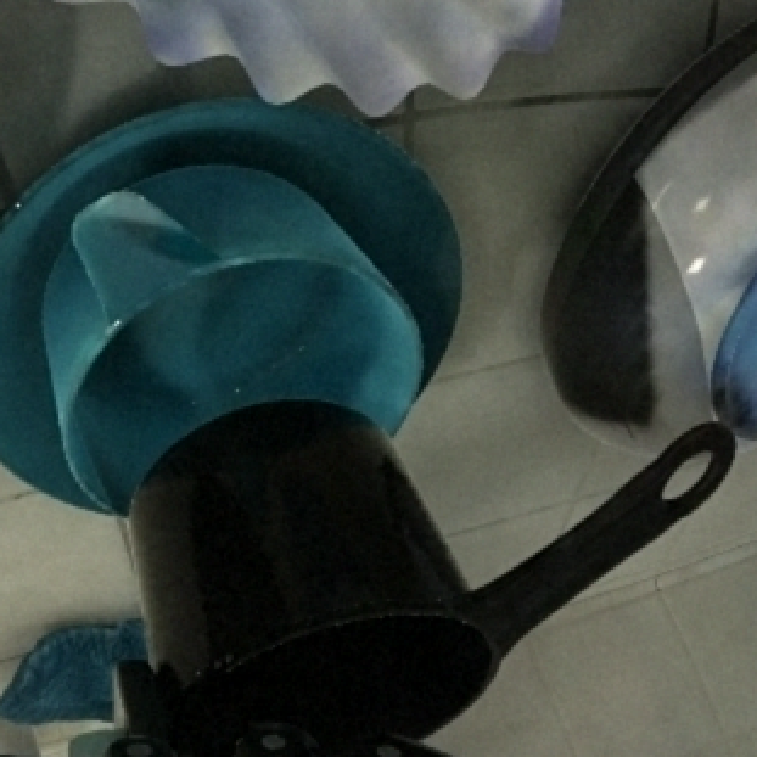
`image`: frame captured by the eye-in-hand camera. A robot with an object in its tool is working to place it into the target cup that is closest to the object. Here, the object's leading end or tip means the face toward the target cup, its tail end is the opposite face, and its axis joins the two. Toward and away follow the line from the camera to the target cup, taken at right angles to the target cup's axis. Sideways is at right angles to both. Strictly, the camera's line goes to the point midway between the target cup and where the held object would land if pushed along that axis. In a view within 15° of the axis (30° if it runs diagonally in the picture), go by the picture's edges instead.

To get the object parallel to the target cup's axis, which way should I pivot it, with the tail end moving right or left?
right
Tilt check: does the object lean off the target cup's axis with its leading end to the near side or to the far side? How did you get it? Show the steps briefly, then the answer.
If it were straight, the object would be seen about 55° from end-on
It's seen about 51° from end-on
Its tail end leans 55 - 51 = 4° to the near side, so its leading end points to the far side
Final answer: far side
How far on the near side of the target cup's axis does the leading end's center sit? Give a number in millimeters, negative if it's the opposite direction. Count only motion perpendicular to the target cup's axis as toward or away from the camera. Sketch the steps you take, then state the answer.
Leading end at [264, 497], target cup at [252, 413]
Gap along the axis ≈ 14.3 mm
Pushed straight in, it lands at [246, 455]
Its miss has a component of 37.0 px to the far side
Scale that way ≈ 2.52 px/mm
Offset = 37.0 / 2.52 = 14.7 mm
Final answer: -14.7
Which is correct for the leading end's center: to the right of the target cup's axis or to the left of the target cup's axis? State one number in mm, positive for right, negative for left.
-5.6
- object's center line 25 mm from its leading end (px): [291, 577]
